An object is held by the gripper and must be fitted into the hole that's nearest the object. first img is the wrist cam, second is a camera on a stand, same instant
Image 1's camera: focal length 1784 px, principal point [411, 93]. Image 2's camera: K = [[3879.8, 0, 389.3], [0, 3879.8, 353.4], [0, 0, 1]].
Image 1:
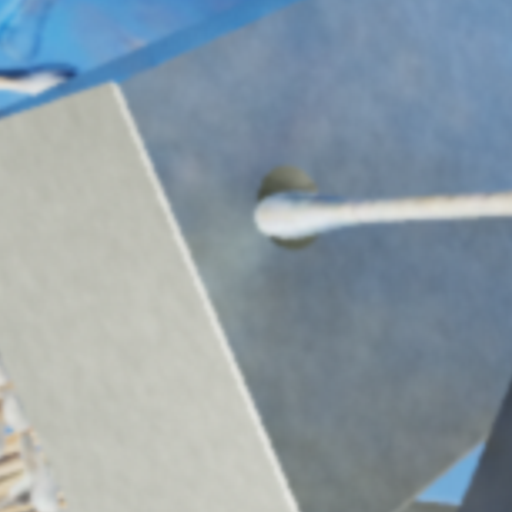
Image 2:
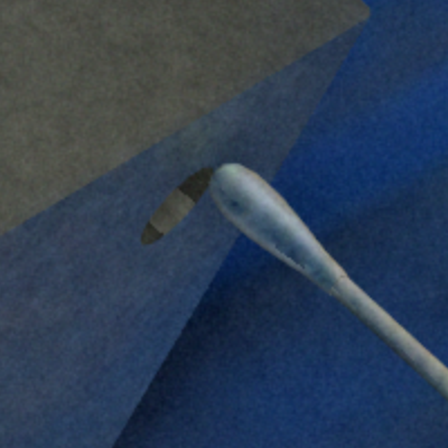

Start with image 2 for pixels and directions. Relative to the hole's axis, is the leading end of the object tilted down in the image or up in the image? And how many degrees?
0°
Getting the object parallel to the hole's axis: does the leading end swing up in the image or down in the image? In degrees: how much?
0°
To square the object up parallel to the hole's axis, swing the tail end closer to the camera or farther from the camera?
Farther
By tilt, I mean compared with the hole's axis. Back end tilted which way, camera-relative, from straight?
Toward the camera.
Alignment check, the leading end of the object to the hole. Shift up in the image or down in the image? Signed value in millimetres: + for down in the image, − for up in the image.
4.4
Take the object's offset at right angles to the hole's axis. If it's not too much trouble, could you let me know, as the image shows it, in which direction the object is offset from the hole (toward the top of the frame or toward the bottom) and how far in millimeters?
Toward the top of the frame, 4.4 mm
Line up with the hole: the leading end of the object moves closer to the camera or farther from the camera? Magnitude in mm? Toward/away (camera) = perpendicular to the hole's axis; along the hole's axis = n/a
Farther, 2.7 mm
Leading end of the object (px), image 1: [263, 216]
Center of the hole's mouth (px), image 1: [290, 207]
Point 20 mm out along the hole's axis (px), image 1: [430, 175]
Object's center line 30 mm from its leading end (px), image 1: [475, 205]
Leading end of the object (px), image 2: [216, 172]
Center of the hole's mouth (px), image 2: [176, 206]
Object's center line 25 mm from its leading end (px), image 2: [423, 361]
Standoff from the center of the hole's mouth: 1.3 mm
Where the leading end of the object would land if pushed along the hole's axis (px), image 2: [206, 163]
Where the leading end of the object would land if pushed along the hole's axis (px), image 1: [254, 217]
